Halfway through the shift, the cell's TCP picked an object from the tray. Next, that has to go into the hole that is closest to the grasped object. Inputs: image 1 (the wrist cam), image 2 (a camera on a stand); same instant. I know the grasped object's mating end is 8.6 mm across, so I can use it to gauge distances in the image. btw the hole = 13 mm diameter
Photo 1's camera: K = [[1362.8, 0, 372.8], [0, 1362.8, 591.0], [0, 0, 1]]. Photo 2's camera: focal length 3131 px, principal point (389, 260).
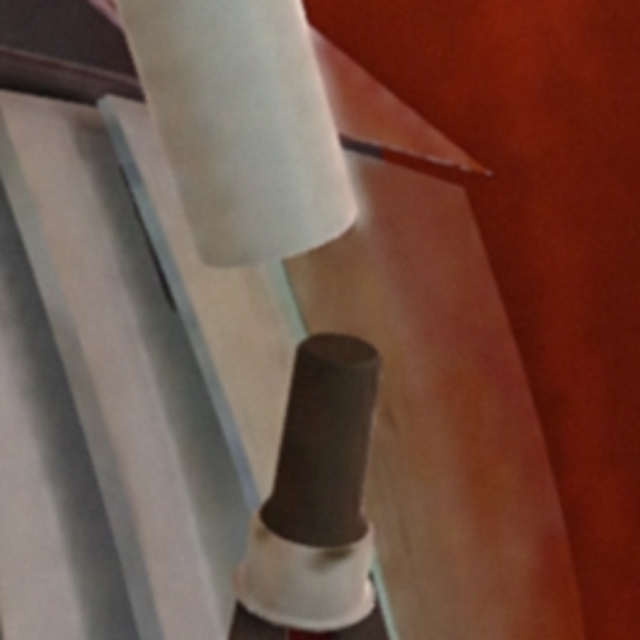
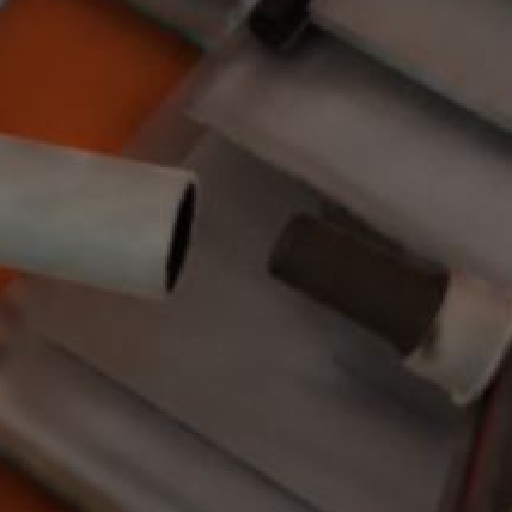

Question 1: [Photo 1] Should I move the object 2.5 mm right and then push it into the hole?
No. That move goes the wrong way. Tilt the object's rear end 23° right and 5° towards the camera, pivoting on its leading end. Move the object 2.5 mm left. Then push it straight in.
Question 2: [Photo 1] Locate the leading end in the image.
(340, 347)
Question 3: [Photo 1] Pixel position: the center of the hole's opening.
(278, 236)
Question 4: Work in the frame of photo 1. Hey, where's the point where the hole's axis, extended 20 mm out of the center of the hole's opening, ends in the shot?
(338, 434)
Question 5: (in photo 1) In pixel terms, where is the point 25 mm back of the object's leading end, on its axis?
(306, 572)
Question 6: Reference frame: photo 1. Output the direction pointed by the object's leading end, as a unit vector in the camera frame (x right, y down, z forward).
[0.15, -0.84, -0.53]
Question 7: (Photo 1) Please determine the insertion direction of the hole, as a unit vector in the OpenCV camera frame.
[-0.26, -0.83, -0.49]
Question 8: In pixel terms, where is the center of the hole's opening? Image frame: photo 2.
(181, 237)
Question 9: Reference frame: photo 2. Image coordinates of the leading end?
(282, 241)
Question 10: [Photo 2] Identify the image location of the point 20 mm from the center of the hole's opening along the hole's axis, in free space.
(351, 273)
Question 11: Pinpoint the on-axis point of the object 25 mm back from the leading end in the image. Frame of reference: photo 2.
(473, 339)
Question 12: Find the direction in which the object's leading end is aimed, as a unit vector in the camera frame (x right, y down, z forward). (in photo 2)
[-0.87, -0.45, -0.20]
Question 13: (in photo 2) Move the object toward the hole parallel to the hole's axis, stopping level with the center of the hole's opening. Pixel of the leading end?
(182, 220)
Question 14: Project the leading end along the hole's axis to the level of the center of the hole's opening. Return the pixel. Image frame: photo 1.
(305, 228)
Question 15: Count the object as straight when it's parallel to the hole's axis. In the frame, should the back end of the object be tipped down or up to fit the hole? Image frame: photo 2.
up
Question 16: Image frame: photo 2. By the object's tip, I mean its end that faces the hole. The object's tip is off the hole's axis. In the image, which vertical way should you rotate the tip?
Down
